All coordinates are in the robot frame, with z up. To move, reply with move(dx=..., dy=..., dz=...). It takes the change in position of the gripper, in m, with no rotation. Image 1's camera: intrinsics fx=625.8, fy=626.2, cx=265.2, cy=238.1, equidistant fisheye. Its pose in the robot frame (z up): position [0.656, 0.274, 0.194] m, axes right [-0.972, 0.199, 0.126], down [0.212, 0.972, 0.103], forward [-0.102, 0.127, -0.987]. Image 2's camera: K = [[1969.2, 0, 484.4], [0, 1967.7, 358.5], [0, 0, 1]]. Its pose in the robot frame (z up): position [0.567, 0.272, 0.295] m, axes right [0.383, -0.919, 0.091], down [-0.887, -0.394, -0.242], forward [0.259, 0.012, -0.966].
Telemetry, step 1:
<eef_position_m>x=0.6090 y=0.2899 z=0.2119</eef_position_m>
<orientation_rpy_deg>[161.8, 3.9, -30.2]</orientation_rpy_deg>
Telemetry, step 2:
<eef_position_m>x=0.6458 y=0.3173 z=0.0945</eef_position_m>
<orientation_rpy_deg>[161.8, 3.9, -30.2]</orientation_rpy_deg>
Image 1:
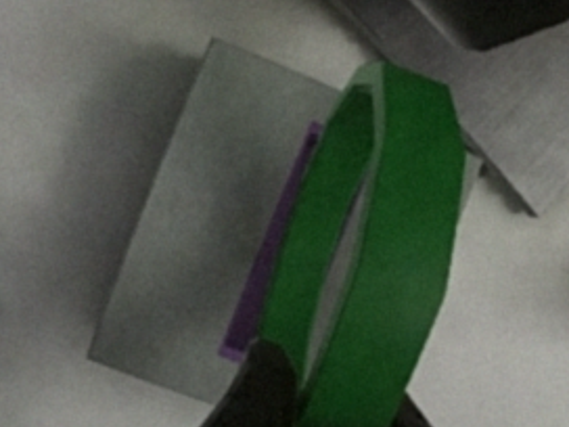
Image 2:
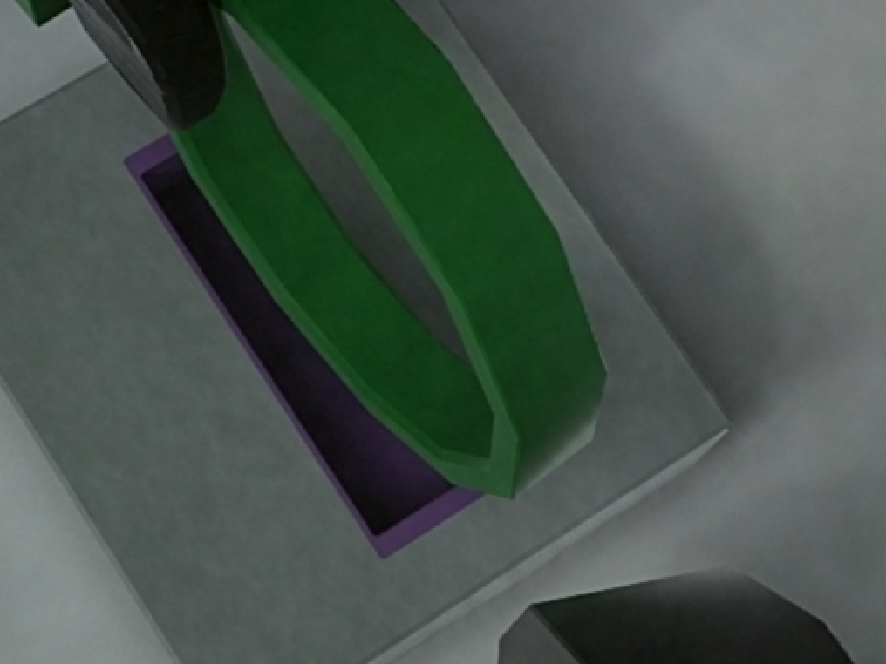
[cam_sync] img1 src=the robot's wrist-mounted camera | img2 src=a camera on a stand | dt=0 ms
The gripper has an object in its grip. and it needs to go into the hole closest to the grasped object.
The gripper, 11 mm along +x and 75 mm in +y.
move(dx=0.0110, dy=0.0750, dz=0.0000)

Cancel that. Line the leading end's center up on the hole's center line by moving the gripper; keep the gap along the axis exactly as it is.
move(dx=0.0023, dy=0.0078, dz=0.0000)

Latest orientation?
[161.8, 3.9, -30.2]
